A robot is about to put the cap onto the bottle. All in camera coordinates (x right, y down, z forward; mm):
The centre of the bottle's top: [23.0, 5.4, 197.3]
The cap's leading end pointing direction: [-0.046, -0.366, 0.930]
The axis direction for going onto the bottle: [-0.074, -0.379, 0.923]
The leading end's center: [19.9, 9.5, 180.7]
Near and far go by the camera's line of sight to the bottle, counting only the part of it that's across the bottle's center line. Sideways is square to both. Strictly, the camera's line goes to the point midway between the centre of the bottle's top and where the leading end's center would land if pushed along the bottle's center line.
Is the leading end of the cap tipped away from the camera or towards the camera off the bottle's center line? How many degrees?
away, 1°

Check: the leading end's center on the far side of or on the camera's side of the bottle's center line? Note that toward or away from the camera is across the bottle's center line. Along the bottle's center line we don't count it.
camera's side

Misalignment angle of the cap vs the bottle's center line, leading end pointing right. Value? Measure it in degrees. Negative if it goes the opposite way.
1
